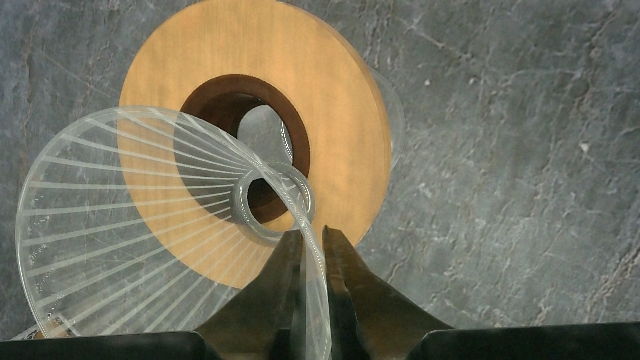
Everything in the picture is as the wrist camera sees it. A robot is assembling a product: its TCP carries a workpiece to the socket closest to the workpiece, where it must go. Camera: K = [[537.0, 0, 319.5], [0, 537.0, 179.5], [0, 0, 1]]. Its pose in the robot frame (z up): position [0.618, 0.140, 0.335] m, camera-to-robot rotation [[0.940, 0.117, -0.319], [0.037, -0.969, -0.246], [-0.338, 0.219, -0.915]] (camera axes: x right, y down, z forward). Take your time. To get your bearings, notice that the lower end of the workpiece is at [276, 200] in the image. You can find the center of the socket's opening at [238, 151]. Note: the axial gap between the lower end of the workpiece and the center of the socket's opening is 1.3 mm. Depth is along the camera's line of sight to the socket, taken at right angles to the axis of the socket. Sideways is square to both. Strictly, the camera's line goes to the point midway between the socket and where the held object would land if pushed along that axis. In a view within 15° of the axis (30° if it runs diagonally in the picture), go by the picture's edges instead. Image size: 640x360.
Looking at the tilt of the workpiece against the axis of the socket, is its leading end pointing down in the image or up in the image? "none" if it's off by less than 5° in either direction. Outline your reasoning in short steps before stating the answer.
Leading end at [276, 200]
50 mm back along its center line: [213, 247]
If it were straight, that would be at [210, 241]
The difference has a component of 6.7 px down in the image
At about 3.18 px/mm, that's 6.7 / 3.18 = 2.1 mm
Its rear end leans asin(2.1 / 50) = 2° that way, so its leading end points up in the image
Answer: none

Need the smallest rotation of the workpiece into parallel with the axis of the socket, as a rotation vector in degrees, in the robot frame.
[-2, -1, 0]

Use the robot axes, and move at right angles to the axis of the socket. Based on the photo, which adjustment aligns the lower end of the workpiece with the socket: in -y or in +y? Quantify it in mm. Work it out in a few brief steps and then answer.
Move down in the image ≈ -24.3 mm, along [0.49, -0.87, 0.00]
Move away from the camera ≈ 6.7 mm, along [-0.87, -0.49, 0.00]
y: -24.3 × -0.87 + 6.7 × -0.49 = 17.9 mm
Answer: 17.9 mm +y

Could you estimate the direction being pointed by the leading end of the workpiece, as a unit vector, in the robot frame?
[-0.02, 0.04, -1.00]

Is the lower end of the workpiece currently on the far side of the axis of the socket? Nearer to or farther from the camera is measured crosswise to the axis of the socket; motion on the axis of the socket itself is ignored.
No

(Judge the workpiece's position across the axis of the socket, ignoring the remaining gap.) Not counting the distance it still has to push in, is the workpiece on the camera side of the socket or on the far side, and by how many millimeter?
On the camera side, 6.7 mm.

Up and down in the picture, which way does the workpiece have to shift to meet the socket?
Up

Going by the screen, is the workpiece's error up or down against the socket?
The error is down on the screen.
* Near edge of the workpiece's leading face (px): [311, 185]
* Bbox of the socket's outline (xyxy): [188, 93, 291, 207]
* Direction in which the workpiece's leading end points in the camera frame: [0.32, -0.26, 0.91]
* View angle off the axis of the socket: 30°
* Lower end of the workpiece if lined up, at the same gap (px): [236, 152]
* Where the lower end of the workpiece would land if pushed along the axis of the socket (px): [278, 200]
